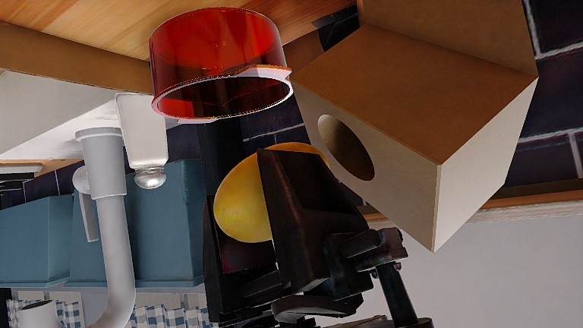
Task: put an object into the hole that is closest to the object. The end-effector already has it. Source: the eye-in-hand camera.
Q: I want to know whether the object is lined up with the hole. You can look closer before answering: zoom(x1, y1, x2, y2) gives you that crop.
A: zoom(140, 20, 400, 280)
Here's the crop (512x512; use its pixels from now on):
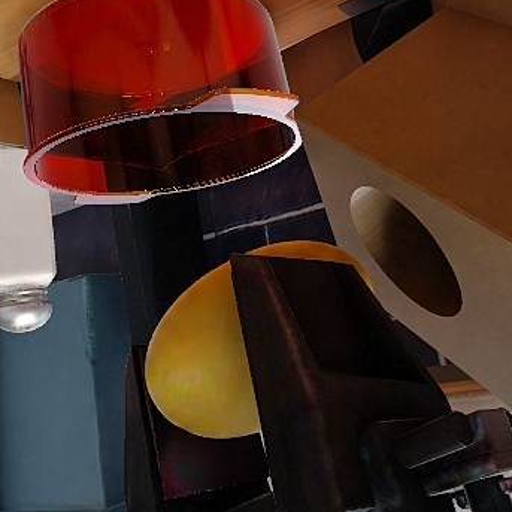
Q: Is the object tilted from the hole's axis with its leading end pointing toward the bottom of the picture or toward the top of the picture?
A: Down
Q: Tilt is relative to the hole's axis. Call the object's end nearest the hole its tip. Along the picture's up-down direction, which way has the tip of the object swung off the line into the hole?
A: Downward
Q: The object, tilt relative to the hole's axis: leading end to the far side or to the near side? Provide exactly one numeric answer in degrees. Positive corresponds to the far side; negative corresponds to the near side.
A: +4
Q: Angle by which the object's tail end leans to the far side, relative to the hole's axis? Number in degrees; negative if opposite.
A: -4
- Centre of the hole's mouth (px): x=403, y=253
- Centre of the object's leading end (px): x=361, y=271
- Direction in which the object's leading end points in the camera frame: [0.81, -0.51, 0.29]
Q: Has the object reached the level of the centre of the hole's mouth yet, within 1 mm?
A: No
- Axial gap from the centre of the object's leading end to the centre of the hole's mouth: 10.1 mm
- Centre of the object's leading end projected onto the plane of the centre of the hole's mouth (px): x=395, y=244
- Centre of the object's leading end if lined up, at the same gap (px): x=369, y=281
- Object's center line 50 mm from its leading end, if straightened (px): x=174, y=421
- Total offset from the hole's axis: 2.8 mm
